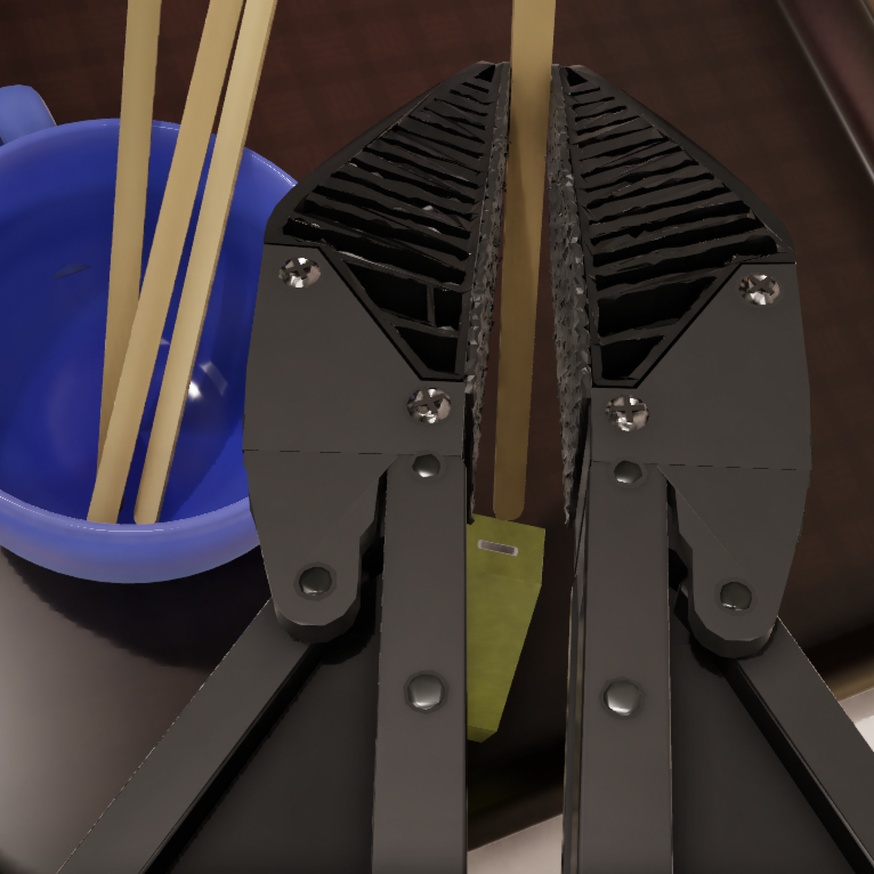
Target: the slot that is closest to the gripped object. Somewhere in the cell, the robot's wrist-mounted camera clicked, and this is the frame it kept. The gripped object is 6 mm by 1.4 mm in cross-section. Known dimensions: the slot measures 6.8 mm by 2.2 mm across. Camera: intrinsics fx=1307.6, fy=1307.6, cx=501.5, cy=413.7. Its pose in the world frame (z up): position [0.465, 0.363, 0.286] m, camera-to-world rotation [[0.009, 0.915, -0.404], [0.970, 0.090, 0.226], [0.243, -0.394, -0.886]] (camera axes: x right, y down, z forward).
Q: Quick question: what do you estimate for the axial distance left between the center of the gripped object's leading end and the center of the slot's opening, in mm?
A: 8.1
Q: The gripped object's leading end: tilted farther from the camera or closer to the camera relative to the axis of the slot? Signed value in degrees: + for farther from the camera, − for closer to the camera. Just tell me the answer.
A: 10
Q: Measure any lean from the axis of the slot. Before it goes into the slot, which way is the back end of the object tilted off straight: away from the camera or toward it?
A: The back end is tilted 10° toward the camera.
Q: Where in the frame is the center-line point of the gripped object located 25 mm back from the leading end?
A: (512, 423)
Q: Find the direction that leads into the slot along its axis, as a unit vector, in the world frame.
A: [0.50, 0.00, -0.86]
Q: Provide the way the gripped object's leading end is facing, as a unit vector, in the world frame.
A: [0.39, 0.19, -0.90]
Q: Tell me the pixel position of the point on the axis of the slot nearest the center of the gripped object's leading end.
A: (506, 516)
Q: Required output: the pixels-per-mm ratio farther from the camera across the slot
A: 3.3
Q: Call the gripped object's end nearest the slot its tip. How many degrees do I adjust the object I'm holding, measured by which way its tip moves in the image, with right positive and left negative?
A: -8°
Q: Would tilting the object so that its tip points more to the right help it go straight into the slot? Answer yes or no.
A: no
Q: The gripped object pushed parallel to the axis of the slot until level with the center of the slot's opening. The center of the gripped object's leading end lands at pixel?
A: (499, 549)
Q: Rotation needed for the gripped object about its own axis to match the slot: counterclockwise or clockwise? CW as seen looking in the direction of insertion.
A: clockwise
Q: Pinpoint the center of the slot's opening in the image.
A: (497, 547)
